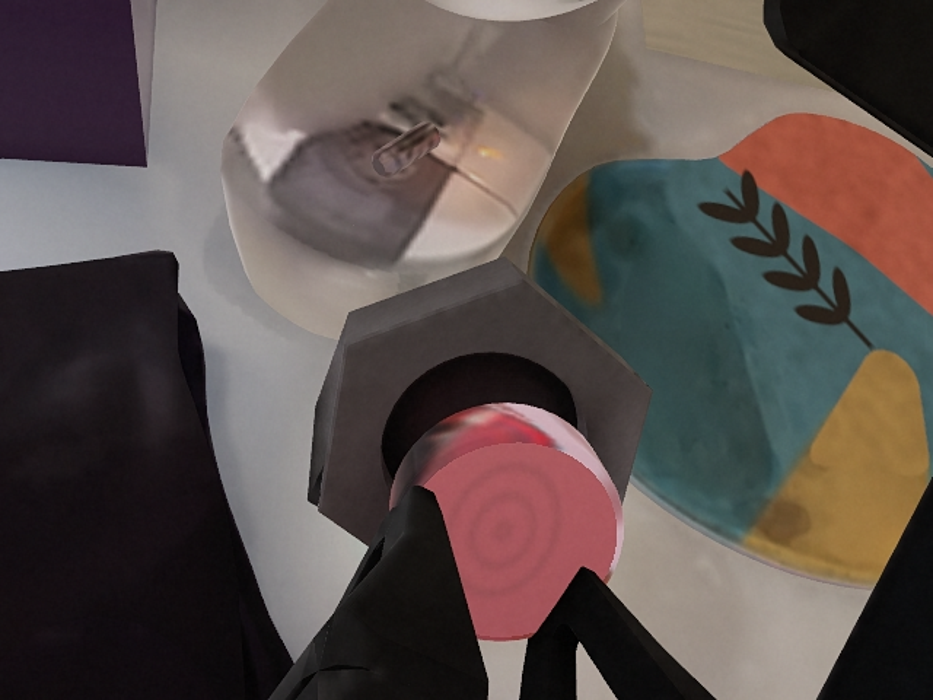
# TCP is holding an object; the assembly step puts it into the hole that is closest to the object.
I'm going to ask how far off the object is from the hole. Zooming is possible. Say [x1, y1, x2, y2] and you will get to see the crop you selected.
[240, 220, 660, 640]
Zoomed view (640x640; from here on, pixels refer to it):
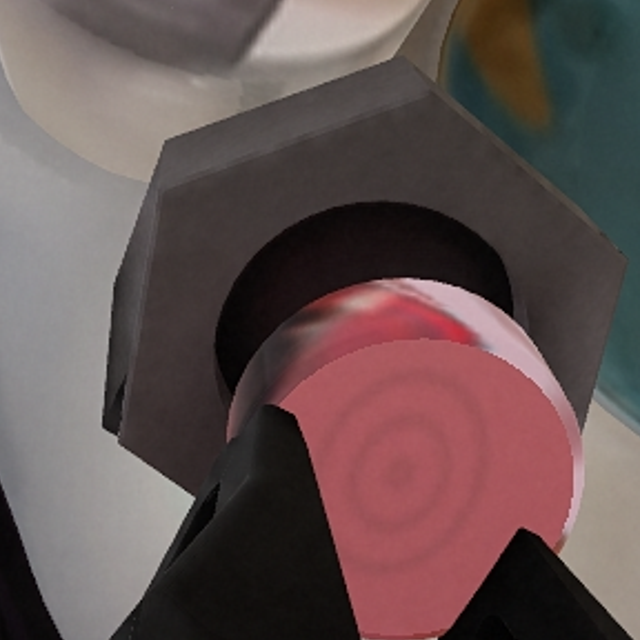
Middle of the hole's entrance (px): (373, 353)
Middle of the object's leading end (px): (392, 428)
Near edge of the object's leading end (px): (347, 282)
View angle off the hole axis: 25°
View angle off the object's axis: 28°
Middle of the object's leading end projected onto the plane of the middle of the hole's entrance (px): (381, 391)
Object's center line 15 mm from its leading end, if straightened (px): (407, 480)

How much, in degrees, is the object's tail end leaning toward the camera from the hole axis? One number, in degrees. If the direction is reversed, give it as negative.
0

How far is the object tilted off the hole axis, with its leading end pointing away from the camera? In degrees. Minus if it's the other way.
0

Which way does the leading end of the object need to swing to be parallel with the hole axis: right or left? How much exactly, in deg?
0°

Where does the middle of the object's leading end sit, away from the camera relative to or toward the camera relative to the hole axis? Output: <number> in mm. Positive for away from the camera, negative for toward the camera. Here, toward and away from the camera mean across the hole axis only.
6.4

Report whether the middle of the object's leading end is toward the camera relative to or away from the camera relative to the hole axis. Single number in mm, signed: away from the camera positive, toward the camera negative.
6.4
